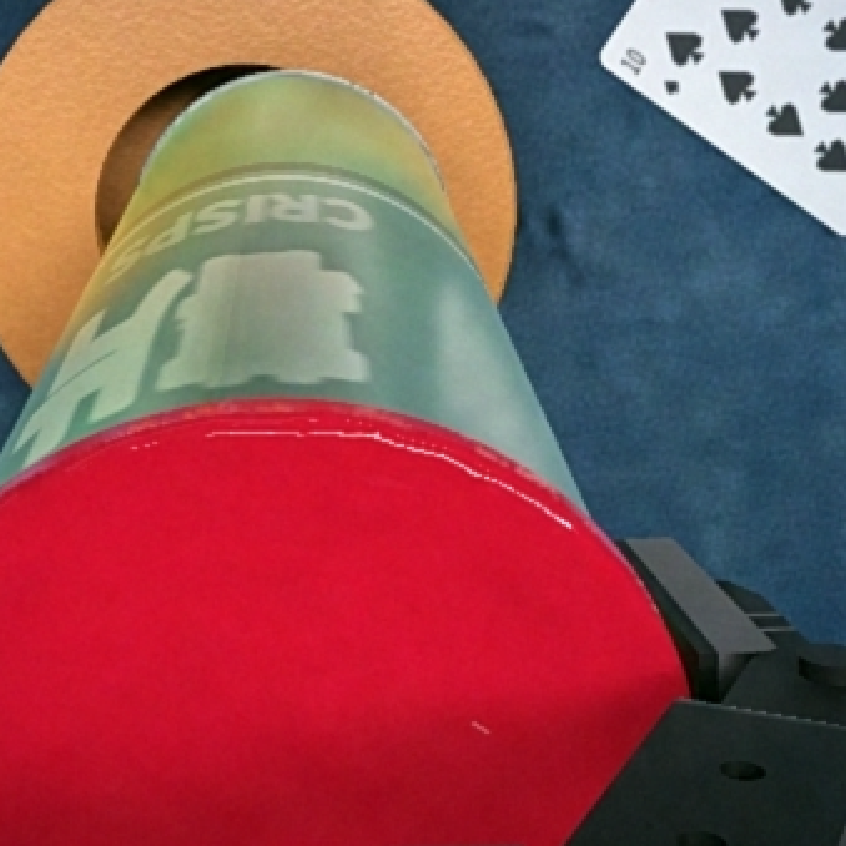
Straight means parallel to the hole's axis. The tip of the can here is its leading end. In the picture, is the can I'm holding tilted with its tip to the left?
No
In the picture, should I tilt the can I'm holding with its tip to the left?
Yes
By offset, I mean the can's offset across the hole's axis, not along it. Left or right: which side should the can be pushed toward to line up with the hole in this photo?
left
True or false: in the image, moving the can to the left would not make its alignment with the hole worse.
True
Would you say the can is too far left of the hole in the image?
No
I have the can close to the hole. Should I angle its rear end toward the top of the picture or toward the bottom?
Top
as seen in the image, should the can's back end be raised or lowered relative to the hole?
it should be raised.
